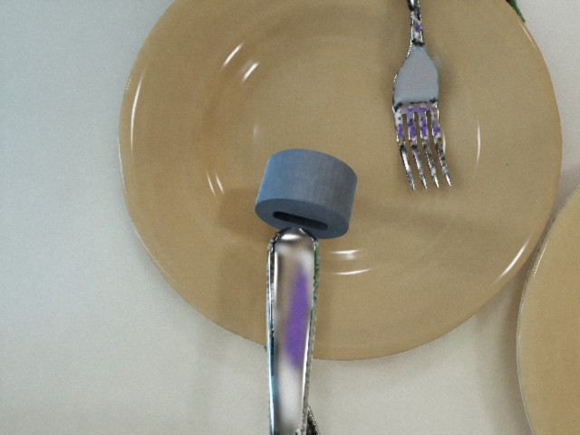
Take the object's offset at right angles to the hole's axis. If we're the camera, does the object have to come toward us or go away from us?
away from us
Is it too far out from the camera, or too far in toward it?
Too far in toward the camera, 5.9 mm.
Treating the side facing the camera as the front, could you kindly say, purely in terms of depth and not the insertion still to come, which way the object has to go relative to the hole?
Toward the back
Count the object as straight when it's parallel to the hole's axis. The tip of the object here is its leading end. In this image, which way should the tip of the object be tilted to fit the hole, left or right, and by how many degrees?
Right, 11 degrees
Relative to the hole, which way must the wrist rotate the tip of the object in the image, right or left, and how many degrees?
Right, 11 degrees
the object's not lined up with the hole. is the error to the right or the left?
to the left
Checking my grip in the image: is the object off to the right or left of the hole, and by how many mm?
Left, 1.3 mm
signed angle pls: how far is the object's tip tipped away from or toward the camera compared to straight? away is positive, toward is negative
-3°
